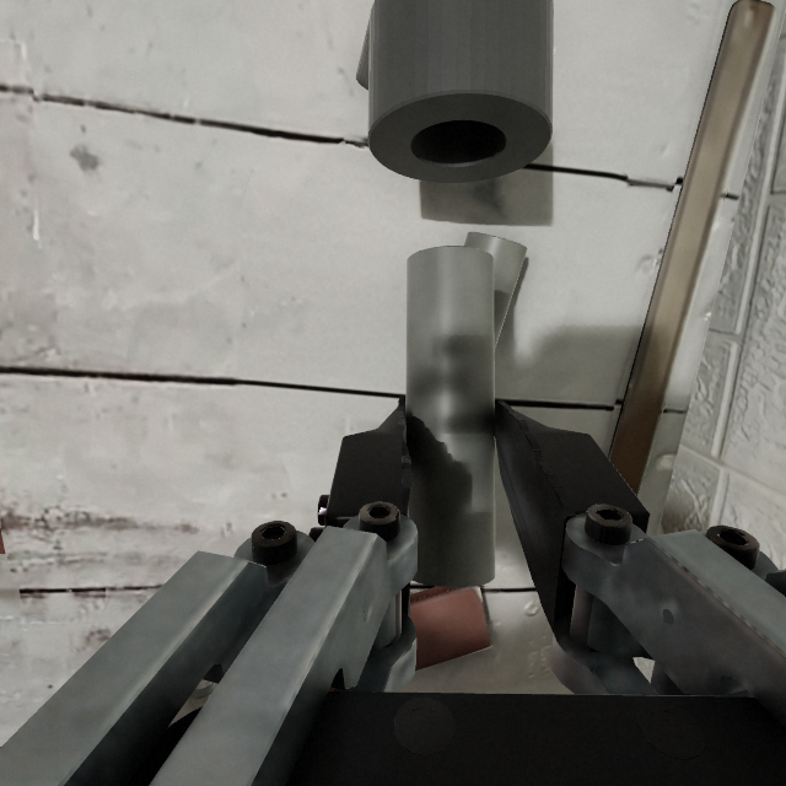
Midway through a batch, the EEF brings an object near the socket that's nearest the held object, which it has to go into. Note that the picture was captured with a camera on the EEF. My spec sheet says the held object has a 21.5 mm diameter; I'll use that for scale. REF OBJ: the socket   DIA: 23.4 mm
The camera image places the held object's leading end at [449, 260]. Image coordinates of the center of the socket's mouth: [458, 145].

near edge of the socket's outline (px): [458, 120]
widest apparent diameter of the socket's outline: 96 px
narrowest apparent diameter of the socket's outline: 46 px
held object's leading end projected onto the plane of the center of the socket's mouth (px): [451, 150]
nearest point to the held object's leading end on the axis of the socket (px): [456, 257]
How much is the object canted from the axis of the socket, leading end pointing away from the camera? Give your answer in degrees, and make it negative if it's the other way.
3
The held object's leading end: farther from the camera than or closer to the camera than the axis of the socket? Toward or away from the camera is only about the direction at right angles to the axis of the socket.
farther
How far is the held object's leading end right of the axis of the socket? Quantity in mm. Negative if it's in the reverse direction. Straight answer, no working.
-1.7
